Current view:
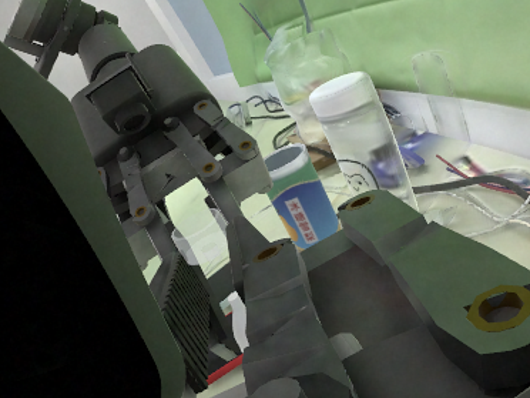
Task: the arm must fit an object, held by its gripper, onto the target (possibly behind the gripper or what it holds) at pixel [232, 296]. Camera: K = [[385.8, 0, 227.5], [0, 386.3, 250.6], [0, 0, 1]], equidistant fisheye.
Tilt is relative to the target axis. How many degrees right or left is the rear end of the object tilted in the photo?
3° right.
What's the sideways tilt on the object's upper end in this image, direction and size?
Right, 3°
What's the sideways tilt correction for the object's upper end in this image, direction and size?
Left, 3°
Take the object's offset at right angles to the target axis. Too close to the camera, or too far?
Too far.
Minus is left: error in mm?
2.5 mm
